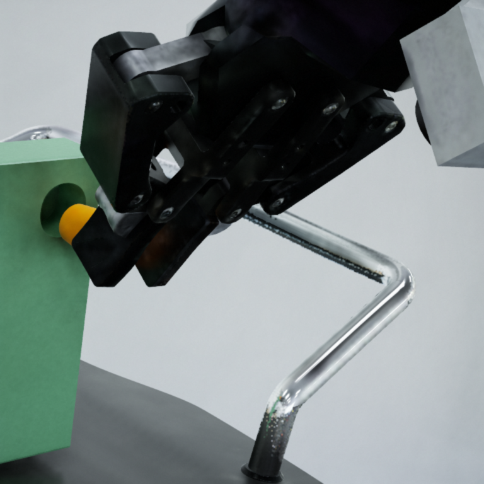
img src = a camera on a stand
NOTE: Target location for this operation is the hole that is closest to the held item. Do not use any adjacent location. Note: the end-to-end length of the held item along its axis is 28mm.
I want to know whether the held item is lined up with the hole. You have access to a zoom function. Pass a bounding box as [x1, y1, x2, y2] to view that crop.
[0, 160, 150, 310]
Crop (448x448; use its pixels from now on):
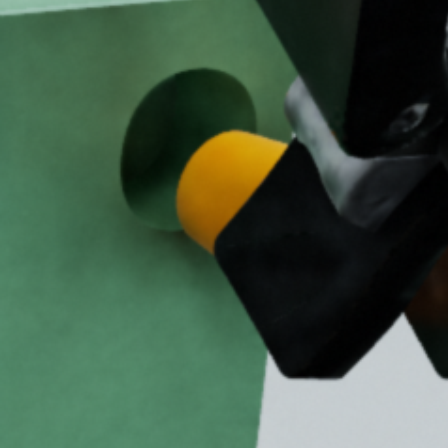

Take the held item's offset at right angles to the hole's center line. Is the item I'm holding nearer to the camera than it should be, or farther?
It's farther than it should be.

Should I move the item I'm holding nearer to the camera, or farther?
I should move it nearer.

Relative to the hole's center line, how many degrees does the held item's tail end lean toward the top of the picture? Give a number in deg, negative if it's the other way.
-1

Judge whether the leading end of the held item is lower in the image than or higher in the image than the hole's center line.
lower

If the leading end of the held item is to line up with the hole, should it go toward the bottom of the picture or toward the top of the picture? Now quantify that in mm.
up, 2 mm
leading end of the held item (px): (222, 187)
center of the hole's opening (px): (189, 149)
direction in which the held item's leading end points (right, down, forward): [-0.69, -0.32, 0.65]
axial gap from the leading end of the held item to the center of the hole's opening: 2 mm
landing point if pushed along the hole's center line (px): (211, 181)
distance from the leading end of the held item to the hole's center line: 6 mm
